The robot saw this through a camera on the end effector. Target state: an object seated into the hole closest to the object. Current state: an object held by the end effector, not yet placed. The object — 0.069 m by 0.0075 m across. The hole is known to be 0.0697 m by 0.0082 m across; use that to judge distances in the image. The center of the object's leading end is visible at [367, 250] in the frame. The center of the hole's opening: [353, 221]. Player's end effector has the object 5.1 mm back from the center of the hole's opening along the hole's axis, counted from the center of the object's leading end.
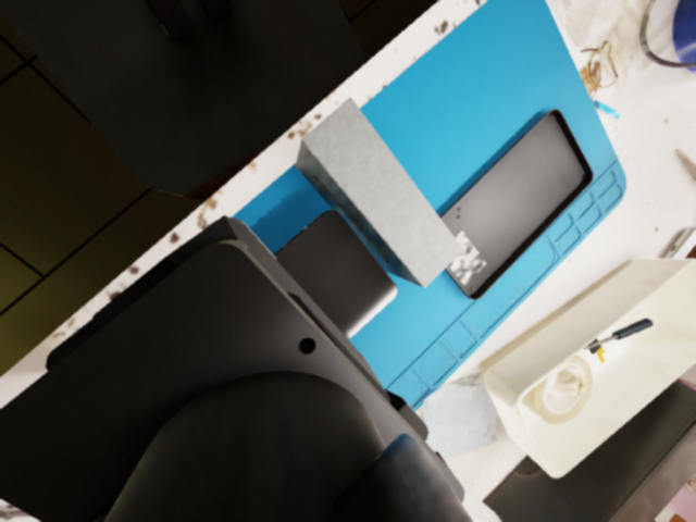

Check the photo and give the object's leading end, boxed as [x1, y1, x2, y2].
[334, 208, 399, 288]
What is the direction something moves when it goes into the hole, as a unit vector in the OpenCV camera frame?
[0.72, -0.68, 0.09]
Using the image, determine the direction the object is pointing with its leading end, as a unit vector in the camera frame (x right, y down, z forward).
[0.75, -0.65, 0.09]
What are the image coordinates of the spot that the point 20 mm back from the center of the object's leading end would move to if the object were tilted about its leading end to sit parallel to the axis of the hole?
[344, 272]
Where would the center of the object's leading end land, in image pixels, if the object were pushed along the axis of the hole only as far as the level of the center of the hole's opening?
[373, 244]
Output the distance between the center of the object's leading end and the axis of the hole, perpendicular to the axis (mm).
18.6
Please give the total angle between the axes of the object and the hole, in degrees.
2
